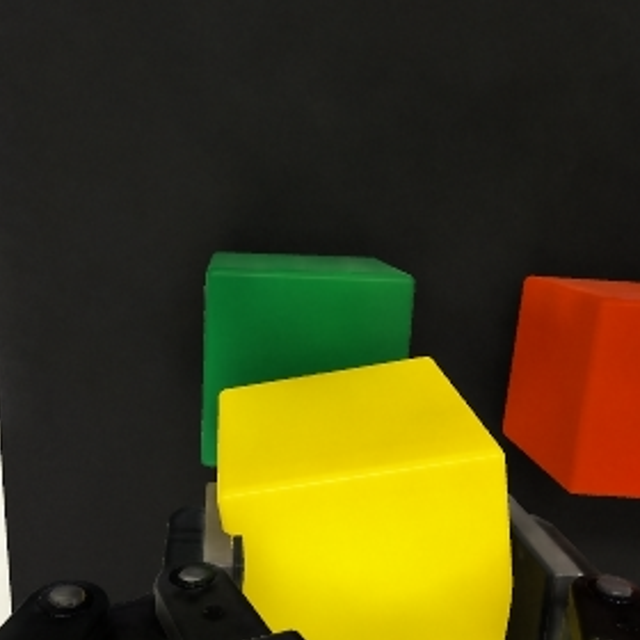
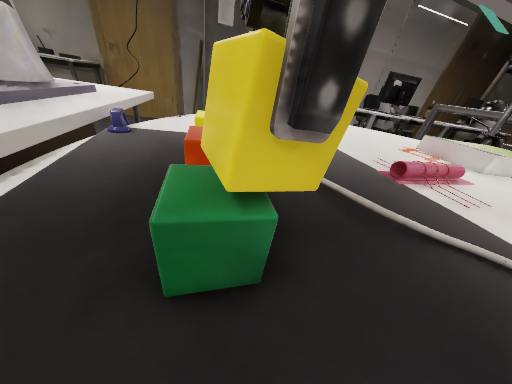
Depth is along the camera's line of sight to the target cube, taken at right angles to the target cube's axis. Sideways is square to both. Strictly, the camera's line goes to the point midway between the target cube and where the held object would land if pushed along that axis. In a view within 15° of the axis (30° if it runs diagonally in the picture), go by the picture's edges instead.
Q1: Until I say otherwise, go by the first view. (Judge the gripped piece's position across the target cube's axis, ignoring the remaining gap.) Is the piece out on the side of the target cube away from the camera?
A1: Yes
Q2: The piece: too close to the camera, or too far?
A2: Too far
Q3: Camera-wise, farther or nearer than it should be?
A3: Farther
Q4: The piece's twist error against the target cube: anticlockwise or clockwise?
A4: The twist error is anticlockwise.
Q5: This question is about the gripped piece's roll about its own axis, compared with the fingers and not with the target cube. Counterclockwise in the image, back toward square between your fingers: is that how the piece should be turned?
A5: No
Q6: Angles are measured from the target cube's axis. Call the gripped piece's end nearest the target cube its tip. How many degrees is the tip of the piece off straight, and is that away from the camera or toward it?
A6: 6.3°, toward the camera
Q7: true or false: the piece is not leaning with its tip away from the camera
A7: true
